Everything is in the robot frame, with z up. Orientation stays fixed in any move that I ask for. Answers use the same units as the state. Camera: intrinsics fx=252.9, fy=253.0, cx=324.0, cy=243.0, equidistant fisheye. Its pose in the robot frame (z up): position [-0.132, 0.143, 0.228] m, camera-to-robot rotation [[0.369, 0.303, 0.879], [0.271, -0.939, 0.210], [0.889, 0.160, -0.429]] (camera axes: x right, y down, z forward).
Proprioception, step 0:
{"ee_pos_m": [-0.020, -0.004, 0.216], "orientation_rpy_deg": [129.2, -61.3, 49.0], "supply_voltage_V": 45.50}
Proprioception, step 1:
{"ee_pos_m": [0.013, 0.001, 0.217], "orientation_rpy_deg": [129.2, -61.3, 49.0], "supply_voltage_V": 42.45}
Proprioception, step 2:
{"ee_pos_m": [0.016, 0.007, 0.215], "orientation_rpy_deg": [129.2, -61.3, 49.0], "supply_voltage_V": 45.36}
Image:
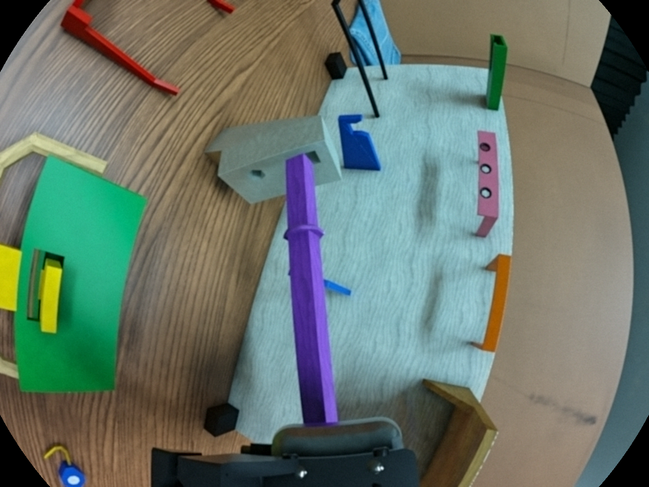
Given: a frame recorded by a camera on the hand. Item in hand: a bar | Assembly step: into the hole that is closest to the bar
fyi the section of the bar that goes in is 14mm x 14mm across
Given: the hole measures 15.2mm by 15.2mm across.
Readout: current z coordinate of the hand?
0.215
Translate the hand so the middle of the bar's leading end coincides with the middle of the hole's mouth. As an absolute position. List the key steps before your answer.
Now at [0.016, 0.007, 0.215]
Move by [0.012, 0.011, -0.002]
x: 0.016 + 0.012 = 0.028
y: 0.007 + 0.011 = 0.018
z: 0.215 - 0.002 = 0.213
So: [0.028, 0.018, 0.213]
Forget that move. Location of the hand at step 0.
[-0.020, -0.004, 0.216]
